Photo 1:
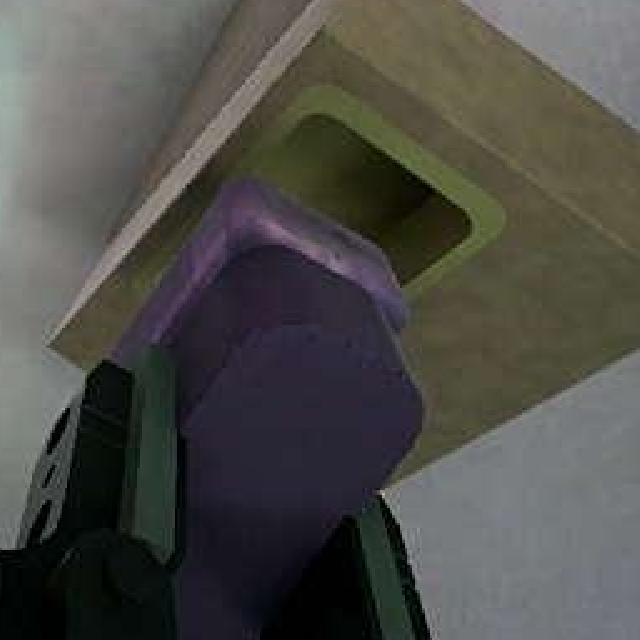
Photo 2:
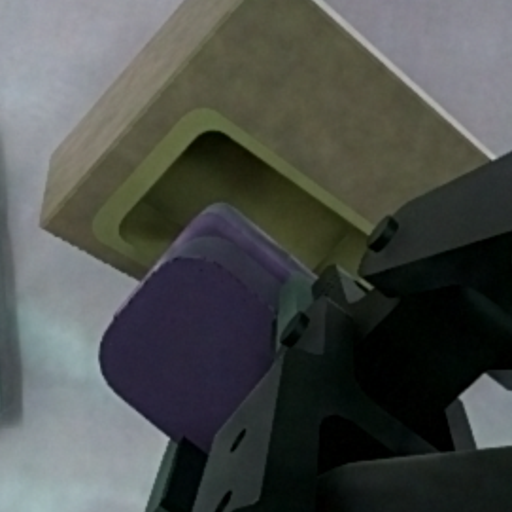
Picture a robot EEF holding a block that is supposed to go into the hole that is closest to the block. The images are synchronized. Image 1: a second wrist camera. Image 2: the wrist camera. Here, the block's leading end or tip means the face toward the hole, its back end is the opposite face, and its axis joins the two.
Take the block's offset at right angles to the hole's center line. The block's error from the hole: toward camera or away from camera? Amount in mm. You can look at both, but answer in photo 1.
Away from camera, 2.4 mm.
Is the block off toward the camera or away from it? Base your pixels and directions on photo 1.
away
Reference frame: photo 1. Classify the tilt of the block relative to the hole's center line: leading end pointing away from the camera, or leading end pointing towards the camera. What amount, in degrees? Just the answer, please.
Away, 24 degrees
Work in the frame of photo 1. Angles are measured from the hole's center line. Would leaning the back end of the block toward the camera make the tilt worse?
Yes
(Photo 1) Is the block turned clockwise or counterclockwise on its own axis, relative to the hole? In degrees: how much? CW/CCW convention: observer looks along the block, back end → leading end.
Counterclockwise, 1 degree
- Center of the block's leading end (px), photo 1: (216, 350)
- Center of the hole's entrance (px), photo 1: (296, 258)
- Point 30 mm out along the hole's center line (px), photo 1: (250, 383)
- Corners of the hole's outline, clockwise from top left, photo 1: (316, 102), (485, 224), (280, 380), (146, 285)
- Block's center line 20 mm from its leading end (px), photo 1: (225, 425)
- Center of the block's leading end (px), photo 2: (280, 337)
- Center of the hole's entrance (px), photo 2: (264, 245)
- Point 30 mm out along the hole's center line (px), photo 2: (288, 325)
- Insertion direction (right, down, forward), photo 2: [-0.26, -0.42, 0.87]
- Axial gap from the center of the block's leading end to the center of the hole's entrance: 25.1 mm
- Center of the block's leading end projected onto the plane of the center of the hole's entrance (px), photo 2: (261, 270)
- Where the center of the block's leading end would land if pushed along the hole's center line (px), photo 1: (258, 251)
